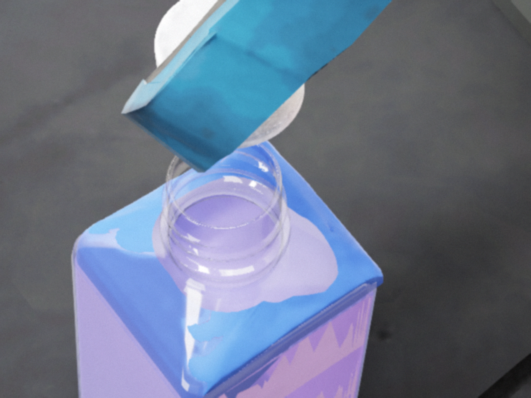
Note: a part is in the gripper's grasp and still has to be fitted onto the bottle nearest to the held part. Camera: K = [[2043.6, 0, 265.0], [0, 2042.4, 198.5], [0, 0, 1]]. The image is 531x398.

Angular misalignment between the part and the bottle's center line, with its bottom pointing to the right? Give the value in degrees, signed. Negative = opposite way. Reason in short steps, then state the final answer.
Bottom at (232, 91)
10 mm back along its center line: (229, 69)
If it were straight, that would be at (233, 69)
The difference has a component of 4.4 px to the left
At about 3.61 px/mm, that's 4.4 / 3.61 = 1.2 mm
Its upper end leans asin(1.2 / 10) = 7° that way, so its bottom points to the right
Answer: 7
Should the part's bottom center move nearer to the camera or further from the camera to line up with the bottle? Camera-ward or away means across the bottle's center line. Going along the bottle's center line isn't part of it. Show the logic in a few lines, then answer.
Bottom at (232, 91), bottle at (224, 179)
Gap along the axis ≈ 19.3 mm
Pushed straight on, it lands at (229, 131)
Its miss has a component of 48.1 px further from the camera
Scale that way ≈ 2.85 px/mm
Offset = 48.1 / 2.85 = 16.9 mm
Answer: Nearer
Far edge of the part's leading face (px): (235, 34)
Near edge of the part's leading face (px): (228, 149)
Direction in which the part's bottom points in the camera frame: [0.07, 0.57, 0.82]
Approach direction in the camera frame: [-0.05, 0.56, 0.83]
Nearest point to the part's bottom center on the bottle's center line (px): (226, 139)
